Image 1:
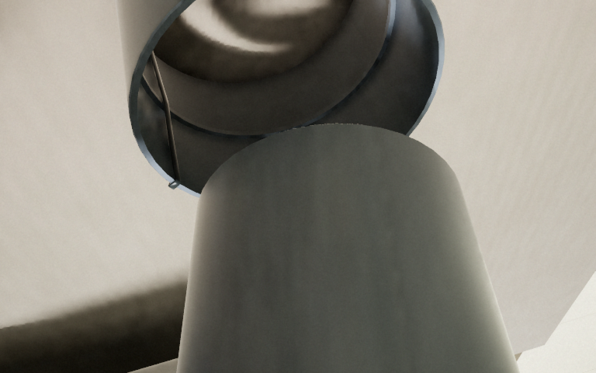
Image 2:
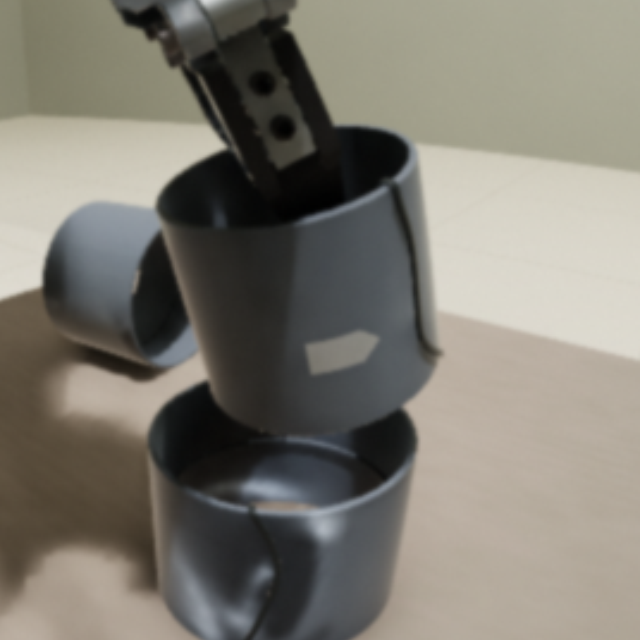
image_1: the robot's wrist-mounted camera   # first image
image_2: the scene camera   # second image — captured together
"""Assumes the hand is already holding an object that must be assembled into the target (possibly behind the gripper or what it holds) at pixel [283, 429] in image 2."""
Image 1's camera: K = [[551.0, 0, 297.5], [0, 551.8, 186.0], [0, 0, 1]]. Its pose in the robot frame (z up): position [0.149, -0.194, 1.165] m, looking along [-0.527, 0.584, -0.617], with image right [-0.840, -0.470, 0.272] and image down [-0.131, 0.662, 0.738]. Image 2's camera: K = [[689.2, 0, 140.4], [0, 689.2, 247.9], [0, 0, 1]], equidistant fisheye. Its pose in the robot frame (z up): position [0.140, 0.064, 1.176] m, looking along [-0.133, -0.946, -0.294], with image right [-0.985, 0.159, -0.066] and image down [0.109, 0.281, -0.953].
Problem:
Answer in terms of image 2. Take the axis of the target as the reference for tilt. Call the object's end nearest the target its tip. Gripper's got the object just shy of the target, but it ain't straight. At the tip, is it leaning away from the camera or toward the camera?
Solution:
Away
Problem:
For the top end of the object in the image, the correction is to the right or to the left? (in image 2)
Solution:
right
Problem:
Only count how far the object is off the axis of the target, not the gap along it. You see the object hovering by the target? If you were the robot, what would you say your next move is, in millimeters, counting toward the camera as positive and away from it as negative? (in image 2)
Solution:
-8.9 mm
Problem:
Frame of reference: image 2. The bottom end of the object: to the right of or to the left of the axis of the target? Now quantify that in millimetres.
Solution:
right, 12.8 mm
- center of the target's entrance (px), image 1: (295, 104)
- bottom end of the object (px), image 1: (329, 220)
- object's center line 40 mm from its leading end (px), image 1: (342, 362)
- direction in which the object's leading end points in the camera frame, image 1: [-0.03, -0.73, 0.68]
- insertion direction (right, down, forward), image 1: [-0.27, -0.74, 0.62]
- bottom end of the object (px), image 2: (326, 360)
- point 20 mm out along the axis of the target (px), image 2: (284, 376)
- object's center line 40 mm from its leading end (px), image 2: (302, 241)
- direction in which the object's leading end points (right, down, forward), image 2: [0.29, 0.88, 0.38]
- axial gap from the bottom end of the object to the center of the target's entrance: 30.4 mm
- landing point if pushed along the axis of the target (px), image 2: (321, 445)
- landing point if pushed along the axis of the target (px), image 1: (298, 142)
